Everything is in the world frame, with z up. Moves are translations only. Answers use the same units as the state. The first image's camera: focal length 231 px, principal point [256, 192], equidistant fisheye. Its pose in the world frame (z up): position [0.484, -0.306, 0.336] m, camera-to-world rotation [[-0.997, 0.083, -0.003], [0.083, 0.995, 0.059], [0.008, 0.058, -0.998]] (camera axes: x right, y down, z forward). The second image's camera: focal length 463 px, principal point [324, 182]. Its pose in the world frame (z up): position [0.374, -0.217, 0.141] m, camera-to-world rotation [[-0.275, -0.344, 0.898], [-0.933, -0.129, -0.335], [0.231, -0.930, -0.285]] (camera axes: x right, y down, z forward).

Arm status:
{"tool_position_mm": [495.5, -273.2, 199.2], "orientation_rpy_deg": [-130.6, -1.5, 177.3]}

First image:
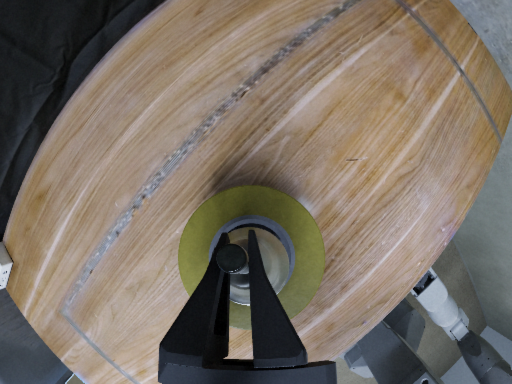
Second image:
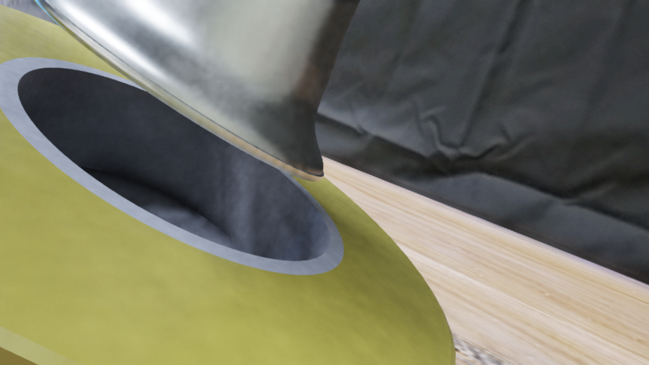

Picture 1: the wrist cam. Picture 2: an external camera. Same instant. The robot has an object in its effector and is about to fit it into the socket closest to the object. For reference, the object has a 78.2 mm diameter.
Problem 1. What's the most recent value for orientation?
[-130.6, -1.5, 177.3]
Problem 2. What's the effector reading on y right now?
-273.2
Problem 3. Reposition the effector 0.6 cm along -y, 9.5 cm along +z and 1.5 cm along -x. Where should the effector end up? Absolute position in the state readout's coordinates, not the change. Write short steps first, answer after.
Now at [495.5, -273.2, 199.2]
Move by [-15.0, -6.0, 95.0]
x: 495.5 - 15.0 = 480.5
y: -273.2 - 6.0 = -279.2
z: 199.2 + 95.0 = 294.2
=> [480.5, -279.2, 294.2]
